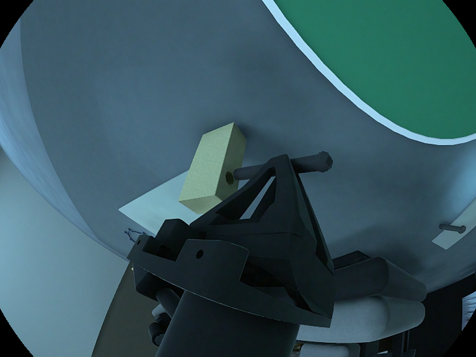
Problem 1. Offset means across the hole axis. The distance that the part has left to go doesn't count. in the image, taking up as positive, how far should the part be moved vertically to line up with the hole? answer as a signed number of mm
-2 mm

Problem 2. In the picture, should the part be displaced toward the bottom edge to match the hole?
Yes

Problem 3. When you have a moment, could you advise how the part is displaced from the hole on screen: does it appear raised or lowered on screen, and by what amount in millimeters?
Raised, 2 mm

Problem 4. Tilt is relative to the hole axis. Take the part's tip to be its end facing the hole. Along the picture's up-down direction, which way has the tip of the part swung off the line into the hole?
Upward

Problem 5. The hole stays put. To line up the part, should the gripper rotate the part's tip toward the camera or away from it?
Rotate the tip 17.0° toward the camera.

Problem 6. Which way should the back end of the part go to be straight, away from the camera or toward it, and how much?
Away from the camera, 17.0 degrees.

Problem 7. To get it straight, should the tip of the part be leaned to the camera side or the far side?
Lean it 17.0° to the camera side.
